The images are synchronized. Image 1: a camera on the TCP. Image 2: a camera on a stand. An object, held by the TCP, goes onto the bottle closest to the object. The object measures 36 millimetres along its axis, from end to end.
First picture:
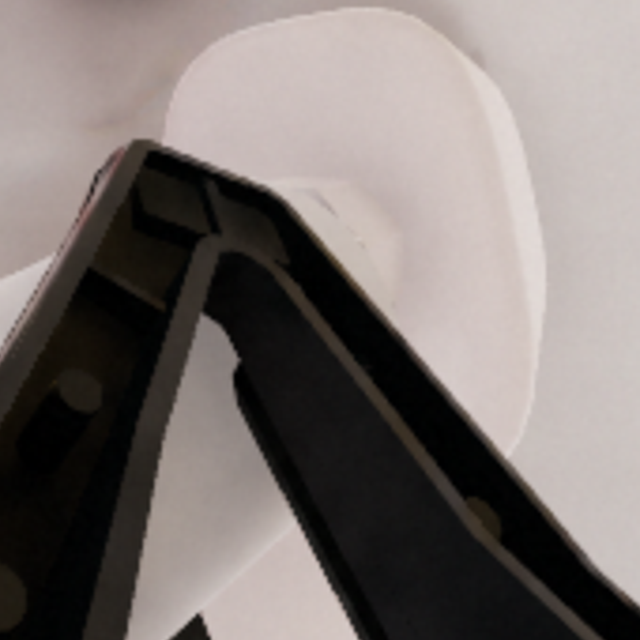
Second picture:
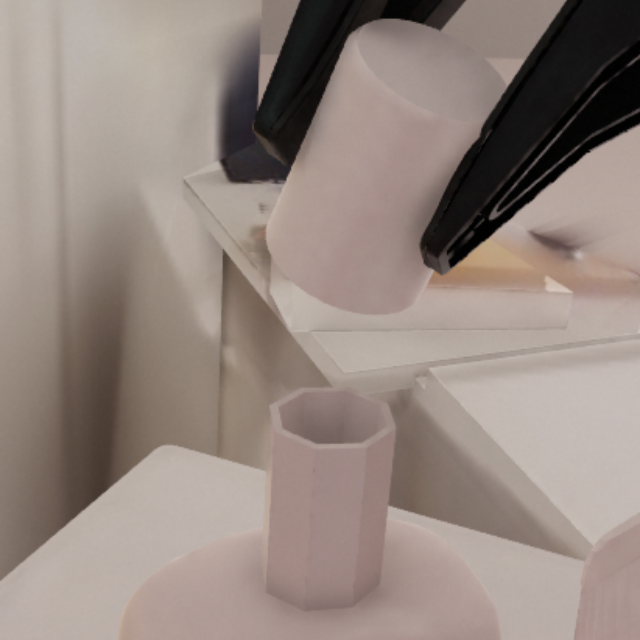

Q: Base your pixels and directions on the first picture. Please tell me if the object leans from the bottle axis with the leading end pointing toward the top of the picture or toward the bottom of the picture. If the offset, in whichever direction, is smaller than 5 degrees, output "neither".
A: Up
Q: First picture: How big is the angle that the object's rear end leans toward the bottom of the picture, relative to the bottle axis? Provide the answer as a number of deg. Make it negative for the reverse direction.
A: 12
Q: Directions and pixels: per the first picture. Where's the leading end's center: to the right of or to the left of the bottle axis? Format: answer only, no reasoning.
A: Right
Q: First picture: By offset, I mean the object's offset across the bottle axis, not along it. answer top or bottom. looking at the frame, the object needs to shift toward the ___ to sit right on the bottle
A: top
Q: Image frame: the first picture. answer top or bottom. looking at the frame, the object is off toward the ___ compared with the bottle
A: bottom
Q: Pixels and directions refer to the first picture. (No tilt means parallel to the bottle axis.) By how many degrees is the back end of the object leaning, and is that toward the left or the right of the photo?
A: 19°, toward the left.
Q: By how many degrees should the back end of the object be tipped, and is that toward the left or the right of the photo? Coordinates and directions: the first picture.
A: 19°, toward the right.
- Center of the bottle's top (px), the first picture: (273, 281)
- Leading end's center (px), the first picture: (262, 331)
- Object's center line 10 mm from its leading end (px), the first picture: (197, 374)
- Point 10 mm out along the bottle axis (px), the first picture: (252, 291)
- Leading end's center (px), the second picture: (347, 255)
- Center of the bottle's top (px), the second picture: (333, 416)
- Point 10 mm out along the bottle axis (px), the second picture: (337, 362)
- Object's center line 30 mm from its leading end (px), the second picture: (419, 103)
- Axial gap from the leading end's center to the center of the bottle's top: 26.5 mm
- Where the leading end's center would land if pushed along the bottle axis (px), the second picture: (336, 401)
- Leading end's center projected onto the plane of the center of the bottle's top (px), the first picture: (318, 297)
